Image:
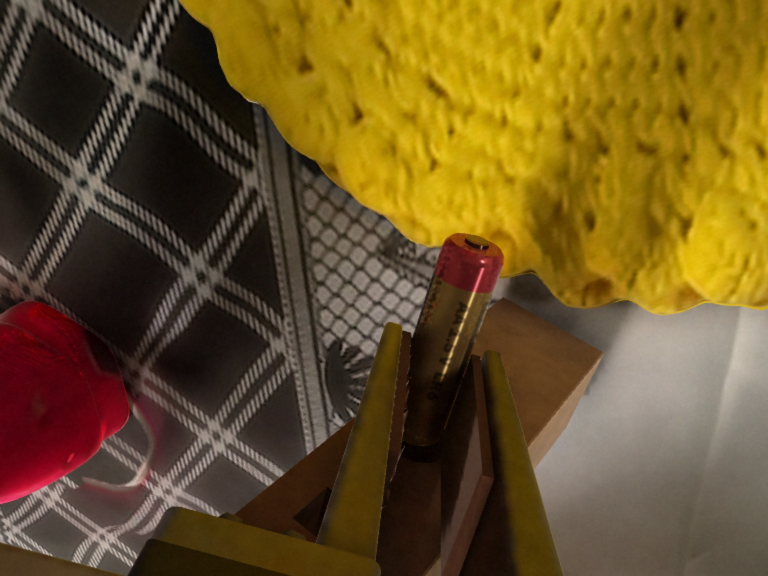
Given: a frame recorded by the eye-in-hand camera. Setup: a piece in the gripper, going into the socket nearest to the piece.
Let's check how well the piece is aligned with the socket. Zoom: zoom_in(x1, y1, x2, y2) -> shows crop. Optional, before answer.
zoom_in(300, 260, 600, 560)
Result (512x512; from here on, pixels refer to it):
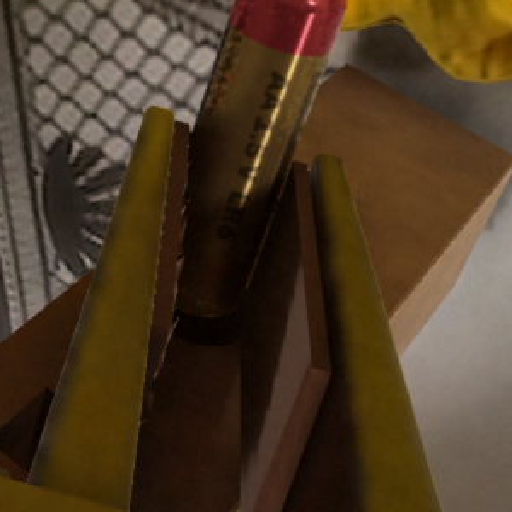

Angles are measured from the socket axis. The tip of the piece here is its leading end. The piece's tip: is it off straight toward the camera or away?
Toward, by 9°.

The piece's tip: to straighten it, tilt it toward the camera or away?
Away, by 9°.

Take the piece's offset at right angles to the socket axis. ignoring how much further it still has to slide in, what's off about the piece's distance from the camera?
it's too close

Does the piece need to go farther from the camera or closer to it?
Farther from the camera, by 2.8 mm.

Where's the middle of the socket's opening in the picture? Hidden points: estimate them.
(200,302)

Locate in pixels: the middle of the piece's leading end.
(192,289)

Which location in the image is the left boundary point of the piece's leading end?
(146,272)

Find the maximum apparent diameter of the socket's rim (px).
116 px

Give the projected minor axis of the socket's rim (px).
79 px

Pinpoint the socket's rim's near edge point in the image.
(186,341)

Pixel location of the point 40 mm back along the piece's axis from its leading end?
(279,37)

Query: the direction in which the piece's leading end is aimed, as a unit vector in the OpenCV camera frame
[-0.26, 0.88, 0.40]

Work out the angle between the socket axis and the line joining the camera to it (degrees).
48 degrees

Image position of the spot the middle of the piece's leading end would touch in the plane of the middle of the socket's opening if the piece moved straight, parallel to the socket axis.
(184,311)

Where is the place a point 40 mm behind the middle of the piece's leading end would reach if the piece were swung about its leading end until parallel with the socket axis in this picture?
(273,58)
